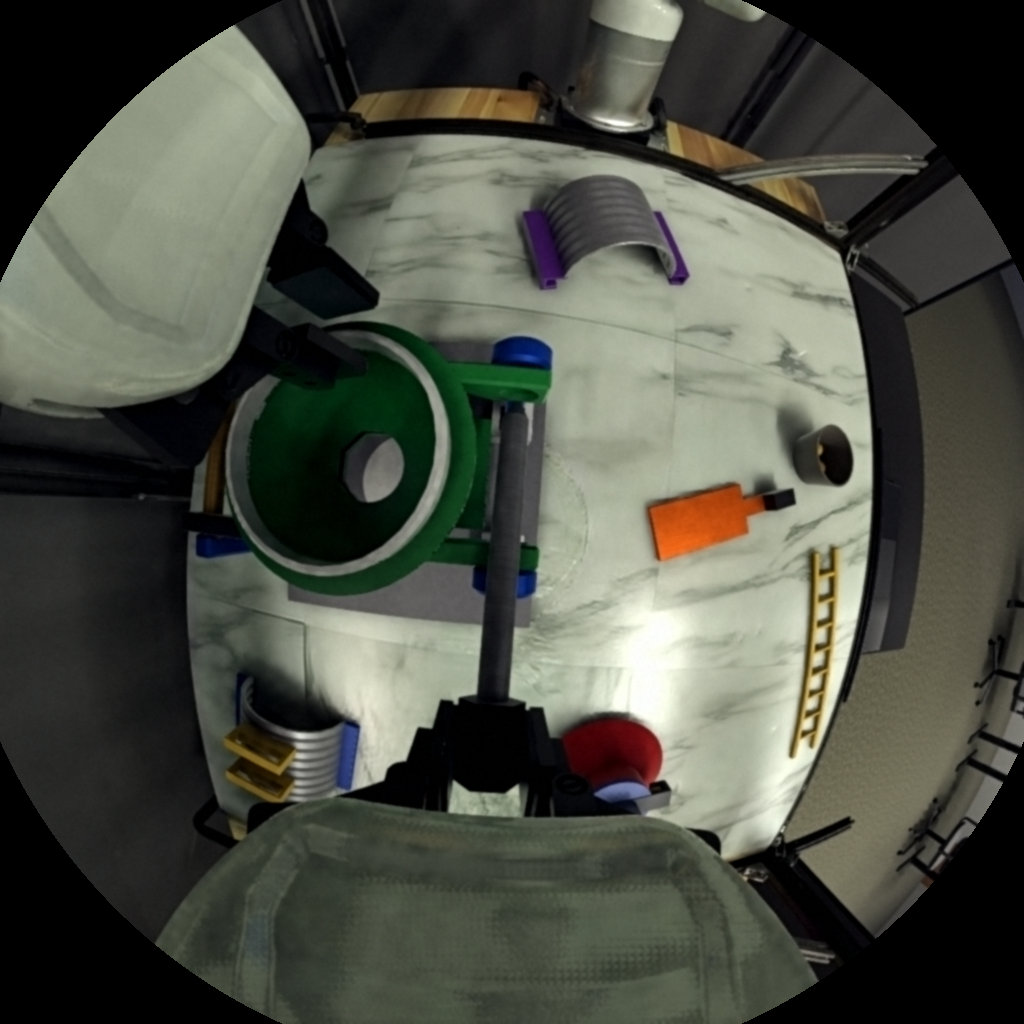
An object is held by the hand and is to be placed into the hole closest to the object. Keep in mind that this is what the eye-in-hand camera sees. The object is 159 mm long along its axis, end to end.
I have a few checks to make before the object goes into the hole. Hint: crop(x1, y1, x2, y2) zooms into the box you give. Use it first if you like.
crop(470, 380, 570, 480)
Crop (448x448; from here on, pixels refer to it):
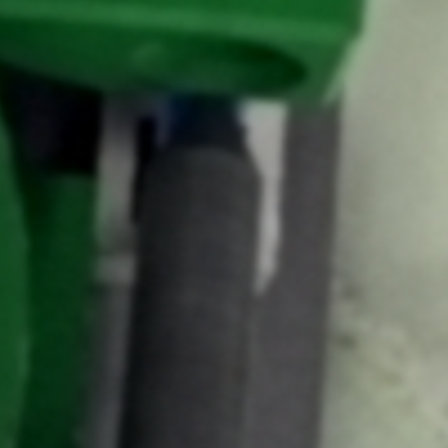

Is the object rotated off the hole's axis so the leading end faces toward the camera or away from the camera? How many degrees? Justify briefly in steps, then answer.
If it were straight, the object would be seen about 73° from end-on
It's seen about 56° from end-on
Its rear end leans 73 - 56 = 17° toward the camera, so its leading end points away from the camera
Final answer: 17° away
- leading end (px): (210, 103)
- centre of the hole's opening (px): (220, 65)
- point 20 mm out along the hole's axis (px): (205, 257)
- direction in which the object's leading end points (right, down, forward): [0.08, -0.95, 0.31]
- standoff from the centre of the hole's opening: 3.5 mm
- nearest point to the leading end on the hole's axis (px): (217, 98)
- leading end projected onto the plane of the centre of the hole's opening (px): (212, 71)
